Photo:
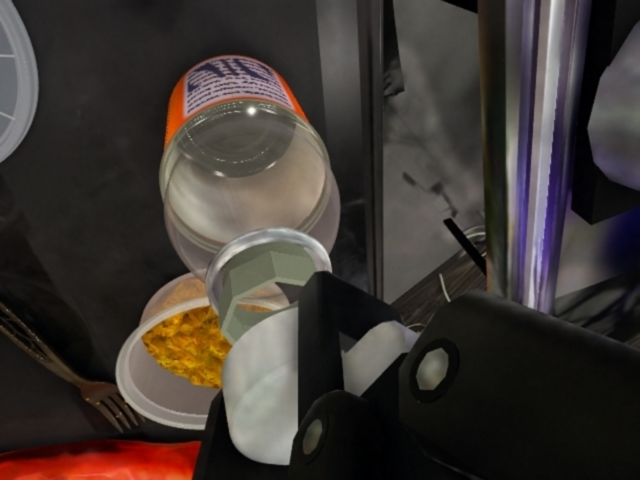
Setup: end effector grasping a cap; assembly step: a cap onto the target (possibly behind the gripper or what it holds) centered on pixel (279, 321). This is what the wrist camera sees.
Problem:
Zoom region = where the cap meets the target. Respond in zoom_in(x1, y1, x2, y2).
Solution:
zoom_in(180, 210, 400, 430)
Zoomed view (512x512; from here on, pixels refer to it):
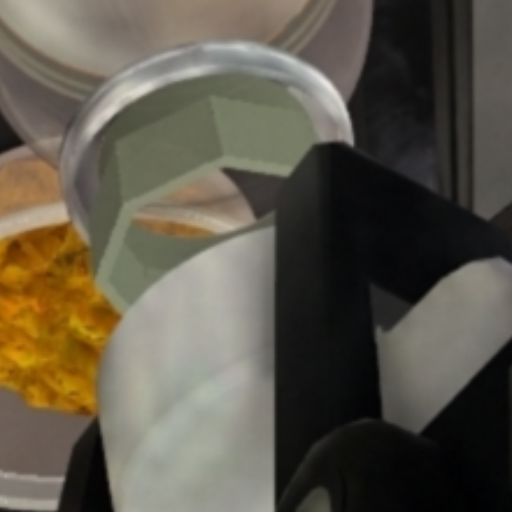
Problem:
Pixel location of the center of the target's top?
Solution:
(231, 260)
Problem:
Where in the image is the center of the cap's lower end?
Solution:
(280, 355)
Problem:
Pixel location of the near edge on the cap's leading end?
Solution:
(253, 228)
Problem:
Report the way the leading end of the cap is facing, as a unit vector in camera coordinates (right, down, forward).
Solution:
[-0.30, -0.56, 0.77]
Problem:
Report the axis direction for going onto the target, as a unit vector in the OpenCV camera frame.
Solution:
[-0.23, -0.58, 0.79]
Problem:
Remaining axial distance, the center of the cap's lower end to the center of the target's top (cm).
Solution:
1.5 cm
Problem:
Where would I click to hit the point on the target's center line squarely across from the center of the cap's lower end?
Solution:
(256, 376)
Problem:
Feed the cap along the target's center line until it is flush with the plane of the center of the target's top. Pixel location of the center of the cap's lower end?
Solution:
(252, 240)
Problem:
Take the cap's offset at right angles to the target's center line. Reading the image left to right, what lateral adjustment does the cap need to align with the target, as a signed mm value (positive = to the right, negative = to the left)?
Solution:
-3 mm
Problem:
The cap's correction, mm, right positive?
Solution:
-3 mm
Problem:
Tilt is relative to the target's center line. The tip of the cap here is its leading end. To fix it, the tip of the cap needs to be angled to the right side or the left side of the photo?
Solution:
It needs to be angled to the right side.
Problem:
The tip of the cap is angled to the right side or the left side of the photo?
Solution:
It is angled to the left side.
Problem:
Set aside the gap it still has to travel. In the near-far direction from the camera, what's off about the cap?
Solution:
It's too near the camera.
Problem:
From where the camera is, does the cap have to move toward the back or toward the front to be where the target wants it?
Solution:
back
